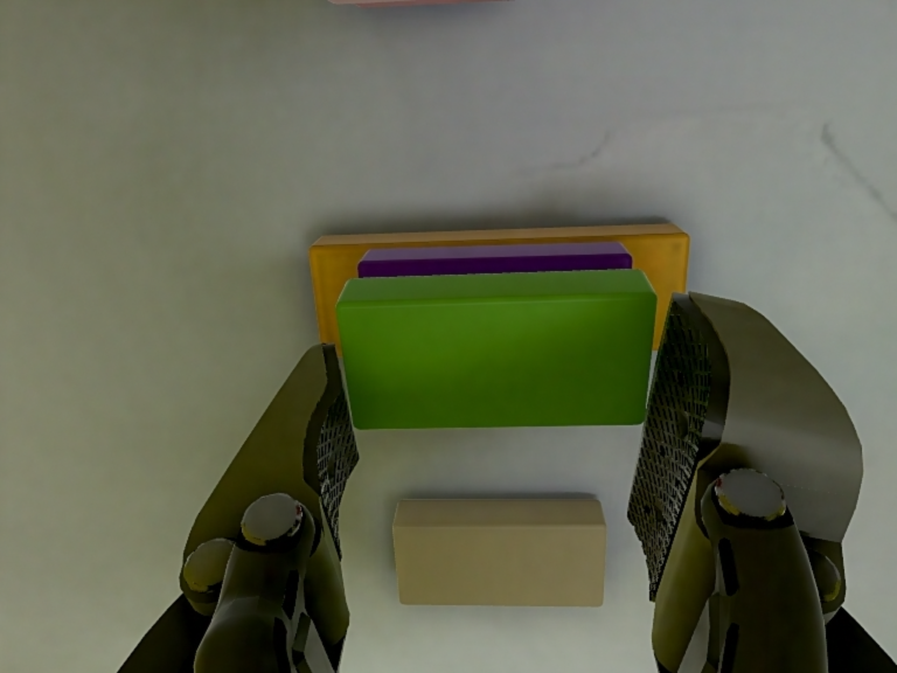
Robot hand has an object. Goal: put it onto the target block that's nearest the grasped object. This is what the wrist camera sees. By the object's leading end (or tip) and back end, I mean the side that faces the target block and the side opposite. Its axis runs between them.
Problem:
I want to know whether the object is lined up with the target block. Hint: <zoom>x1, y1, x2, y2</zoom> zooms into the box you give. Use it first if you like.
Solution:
<zoom>220, 50, 740, 570</zoom>
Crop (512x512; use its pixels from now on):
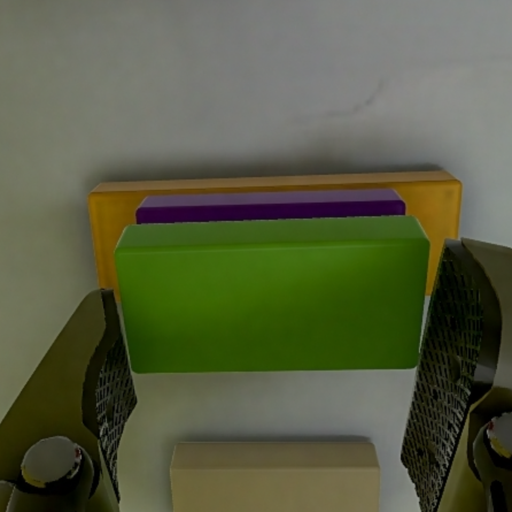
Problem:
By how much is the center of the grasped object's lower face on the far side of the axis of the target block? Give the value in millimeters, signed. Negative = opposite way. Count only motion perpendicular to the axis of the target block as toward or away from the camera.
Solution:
0
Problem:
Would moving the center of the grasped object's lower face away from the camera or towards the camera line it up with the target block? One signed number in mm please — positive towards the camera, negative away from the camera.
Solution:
0
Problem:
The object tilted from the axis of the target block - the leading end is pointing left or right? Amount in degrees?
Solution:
Left, 1°
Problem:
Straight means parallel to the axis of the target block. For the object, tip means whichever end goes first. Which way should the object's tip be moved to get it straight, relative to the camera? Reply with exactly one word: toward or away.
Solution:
away
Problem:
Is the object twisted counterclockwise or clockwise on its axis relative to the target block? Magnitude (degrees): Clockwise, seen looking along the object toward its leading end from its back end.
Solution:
0°
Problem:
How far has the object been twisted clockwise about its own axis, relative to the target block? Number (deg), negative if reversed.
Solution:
0
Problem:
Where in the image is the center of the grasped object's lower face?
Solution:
(269, 281)
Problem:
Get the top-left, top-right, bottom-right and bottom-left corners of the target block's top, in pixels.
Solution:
(132, 207), (409, 199), (401, 326), (144, 329)
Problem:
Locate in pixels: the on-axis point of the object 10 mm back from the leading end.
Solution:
(270, 305)
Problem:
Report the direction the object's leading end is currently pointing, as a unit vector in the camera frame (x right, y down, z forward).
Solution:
[0.05, -0.47, 0.88]
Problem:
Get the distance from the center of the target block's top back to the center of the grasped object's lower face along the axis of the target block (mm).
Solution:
8 mm
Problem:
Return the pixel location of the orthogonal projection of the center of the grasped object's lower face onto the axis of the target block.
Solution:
(269, 281)
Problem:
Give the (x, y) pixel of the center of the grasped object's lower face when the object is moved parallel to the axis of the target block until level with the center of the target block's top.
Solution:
(269, 268)
